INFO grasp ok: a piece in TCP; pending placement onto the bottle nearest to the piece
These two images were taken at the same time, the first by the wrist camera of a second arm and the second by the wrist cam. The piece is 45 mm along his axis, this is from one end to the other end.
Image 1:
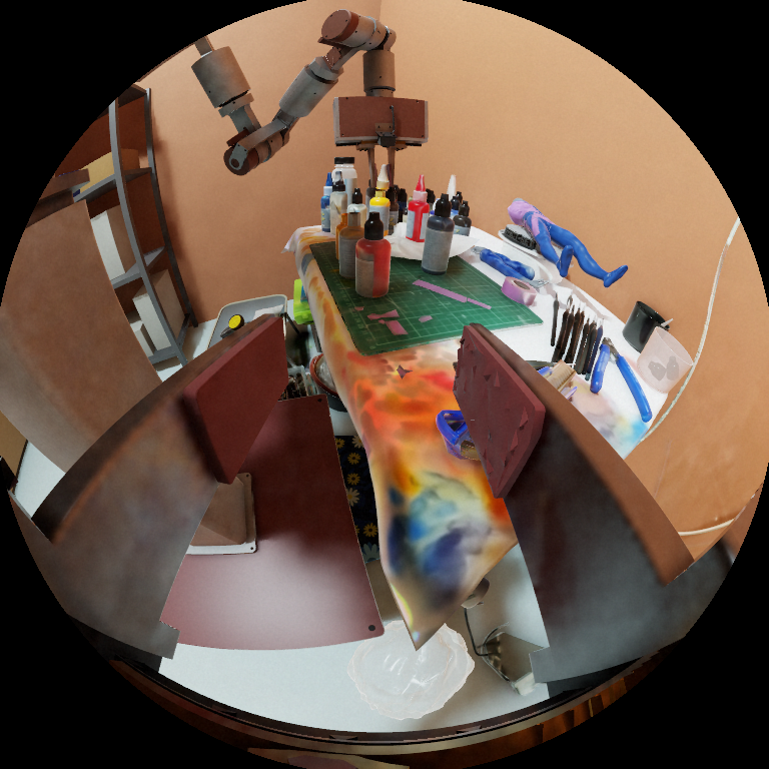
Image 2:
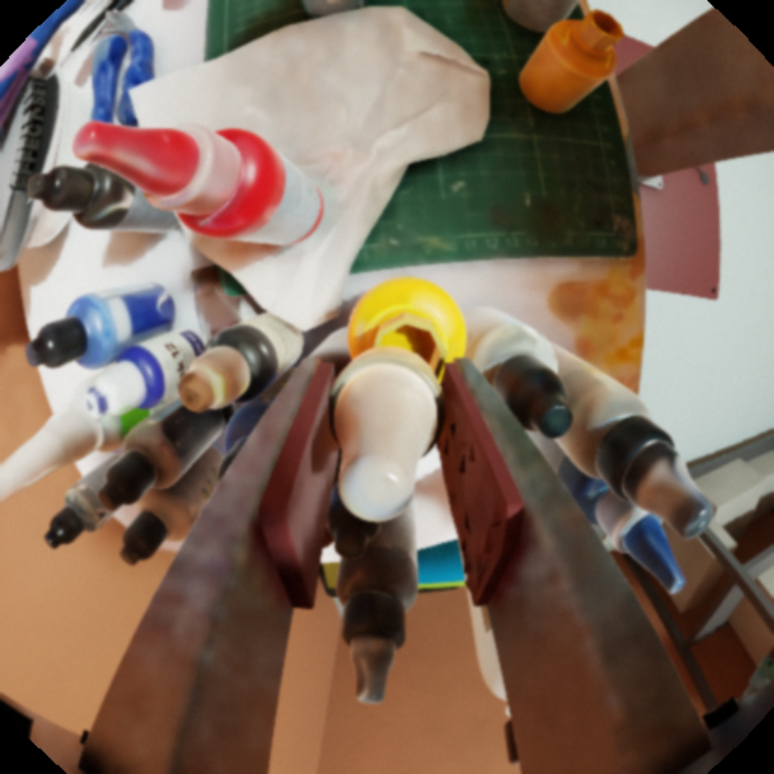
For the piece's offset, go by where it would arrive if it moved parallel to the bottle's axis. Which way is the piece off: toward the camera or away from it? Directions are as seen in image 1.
Away from the camera, 9 mm.
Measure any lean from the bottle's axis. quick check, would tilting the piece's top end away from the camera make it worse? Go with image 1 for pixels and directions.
no
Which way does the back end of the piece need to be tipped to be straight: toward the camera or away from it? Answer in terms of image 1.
The back end needs to be tipped away from the camera.
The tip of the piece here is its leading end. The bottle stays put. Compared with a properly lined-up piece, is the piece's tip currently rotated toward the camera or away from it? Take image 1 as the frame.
The tip is rotated 9.2° away from the camera.
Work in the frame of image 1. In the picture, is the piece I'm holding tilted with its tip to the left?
Yes
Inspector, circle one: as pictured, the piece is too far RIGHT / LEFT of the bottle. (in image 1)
Right
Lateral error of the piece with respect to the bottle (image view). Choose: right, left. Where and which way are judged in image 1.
Right
